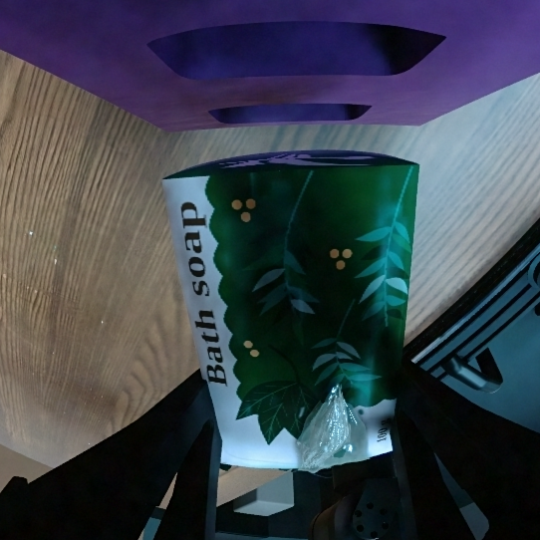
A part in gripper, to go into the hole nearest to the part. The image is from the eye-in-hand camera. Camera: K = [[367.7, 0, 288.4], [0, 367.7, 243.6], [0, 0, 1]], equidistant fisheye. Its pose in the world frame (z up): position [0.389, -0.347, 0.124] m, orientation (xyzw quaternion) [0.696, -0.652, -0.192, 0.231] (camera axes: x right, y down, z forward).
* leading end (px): (286, 151)
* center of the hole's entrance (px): (295, 53)
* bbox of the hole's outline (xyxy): [138, 32, 453, 82]
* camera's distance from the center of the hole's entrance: 8.1 cm
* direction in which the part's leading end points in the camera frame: [-0.07, -0.95, -0.30]
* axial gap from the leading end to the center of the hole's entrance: 21 mm
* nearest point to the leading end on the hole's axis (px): (299, 147)
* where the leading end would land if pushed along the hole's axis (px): (283, 63)

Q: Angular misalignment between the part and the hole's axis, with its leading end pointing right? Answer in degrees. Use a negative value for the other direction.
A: -2

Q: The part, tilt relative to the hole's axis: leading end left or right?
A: left

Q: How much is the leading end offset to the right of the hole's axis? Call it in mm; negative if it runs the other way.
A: -3

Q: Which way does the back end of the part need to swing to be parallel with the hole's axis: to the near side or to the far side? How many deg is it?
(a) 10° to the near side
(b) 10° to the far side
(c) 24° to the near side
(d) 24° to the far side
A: a

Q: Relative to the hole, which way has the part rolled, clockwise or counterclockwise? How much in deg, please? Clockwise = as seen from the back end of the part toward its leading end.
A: counterclockwise, 1°

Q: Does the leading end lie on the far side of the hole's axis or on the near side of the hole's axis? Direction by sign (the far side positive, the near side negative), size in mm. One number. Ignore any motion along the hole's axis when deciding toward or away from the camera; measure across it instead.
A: 6

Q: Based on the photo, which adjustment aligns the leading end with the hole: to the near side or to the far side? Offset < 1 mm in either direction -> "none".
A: near side

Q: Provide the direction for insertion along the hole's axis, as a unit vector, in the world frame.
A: [0.89, 0.09, -0.46]

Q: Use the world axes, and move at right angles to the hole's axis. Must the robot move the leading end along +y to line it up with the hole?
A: no

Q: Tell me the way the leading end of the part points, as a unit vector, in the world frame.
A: [0.94, 0.13, -0.30]

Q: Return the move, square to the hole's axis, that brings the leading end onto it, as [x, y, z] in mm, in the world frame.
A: [3.1, -2.2, 5.6]
